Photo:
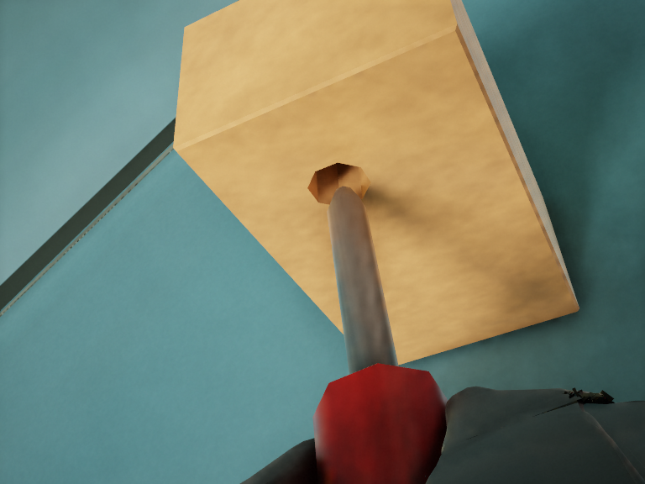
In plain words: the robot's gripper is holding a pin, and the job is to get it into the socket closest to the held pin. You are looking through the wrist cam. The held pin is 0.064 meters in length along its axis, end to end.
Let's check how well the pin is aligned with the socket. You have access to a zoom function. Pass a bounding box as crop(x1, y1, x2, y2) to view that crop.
crop(200, 90, 490, 380)
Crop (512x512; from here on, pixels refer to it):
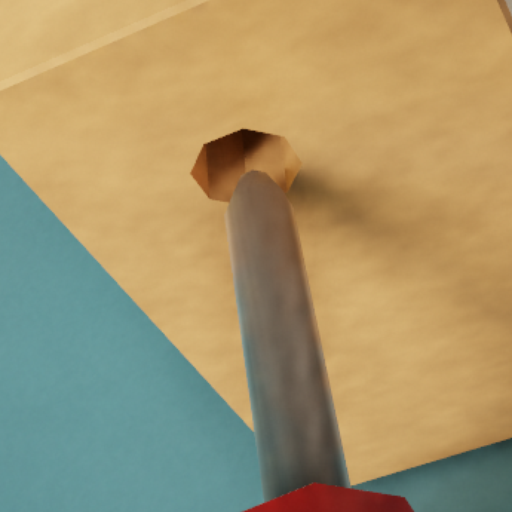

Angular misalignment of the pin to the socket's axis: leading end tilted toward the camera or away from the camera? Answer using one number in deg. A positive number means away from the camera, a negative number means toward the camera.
11

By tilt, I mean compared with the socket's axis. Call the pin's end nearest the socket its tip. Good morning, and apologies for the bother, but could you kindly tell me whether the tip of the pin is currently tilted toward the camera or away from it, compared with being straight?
Away

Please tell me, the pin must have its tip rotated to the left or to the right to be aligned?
To the right.

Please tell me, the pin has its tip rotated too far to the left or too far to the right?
Too far to the left.

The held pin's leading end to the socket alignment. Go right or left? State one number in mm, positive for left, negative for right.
0.5

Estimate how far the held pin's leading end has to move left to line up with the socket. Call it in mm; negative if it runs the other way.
0.5

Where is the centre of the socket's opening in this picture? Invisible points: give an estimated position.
x=246, y=168

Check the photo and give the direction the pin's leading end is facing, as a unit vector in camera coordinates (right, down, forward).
[-0.08, -0.63, 0.77]

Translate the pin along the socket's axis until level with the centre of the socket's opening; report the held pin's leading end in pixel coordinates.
x=252, y=168
